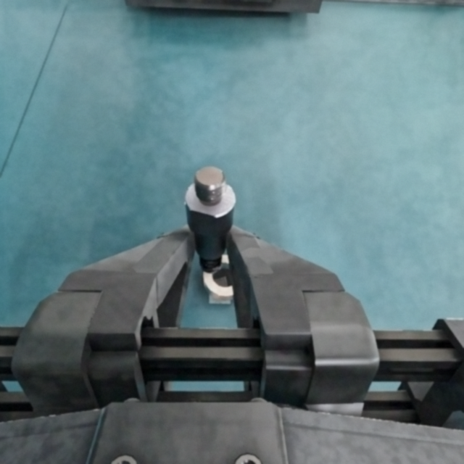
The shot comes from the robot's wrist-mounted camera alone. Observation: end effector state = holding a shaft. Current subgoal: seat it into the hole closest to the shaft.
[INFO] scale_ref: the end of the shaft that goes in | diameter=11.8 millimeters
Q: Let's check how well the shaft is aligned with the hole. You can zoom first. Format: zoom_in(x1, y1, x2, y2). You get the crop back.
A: zoom_in(150, 200, 260, 310)
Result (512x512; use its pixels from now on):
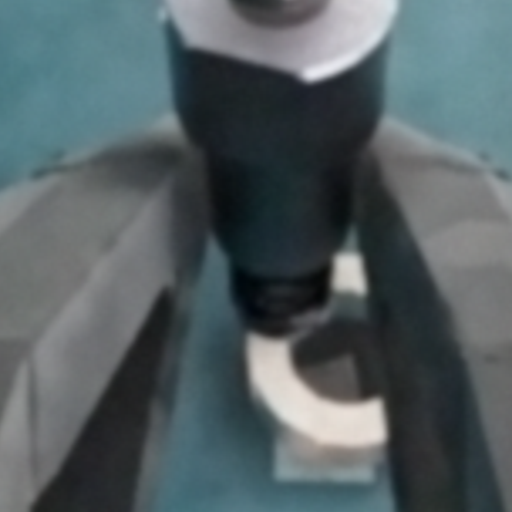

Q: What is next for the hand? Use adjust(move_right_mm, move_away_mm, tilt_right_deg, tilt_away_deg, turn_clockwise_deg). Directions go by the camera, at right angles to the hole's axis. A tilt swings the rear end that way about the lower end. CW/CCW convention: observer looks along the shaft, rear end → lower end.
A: adjust(8.0, 1.4, 0, -6, 0)

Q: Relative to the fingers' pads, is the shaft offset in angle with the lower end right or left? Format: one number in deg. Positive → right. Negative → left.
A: -1
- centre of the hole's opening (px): (349, 346)
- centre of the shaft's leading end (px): (283, 303)
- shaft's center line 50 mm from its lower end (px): (280, 25)
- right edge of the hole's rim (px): (410, 348)
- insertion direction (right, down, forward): [-0.05, 0.48, 0.88]
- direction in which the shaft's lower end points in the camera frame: [-0.05, 0.57, 0.82]
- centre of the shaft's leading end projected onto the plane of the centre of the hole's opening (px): (284, 355)
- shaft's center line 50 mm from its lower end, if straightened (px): (278, 76)
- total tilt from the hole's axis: 6°
